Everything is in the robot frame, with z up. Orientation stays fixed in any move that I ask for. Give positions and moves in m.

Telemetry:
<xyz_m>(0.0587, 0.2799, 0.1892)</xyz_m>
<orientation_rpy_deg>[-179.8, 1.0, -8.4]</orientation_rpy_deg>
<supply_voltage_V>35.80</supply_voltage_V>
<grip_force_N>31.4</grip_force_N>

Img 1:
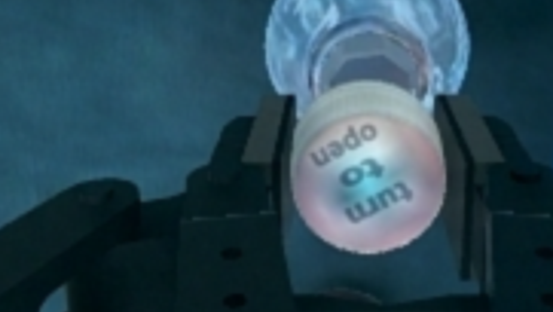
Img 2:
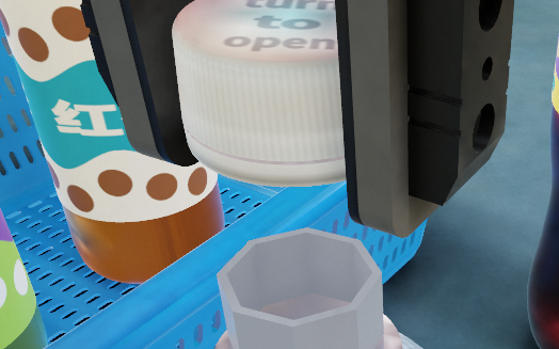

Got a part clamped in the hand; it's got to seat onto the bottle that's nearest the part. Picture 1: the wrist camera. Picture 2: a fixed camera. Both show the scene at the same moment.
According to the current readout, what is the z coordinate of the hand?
0.1892 m
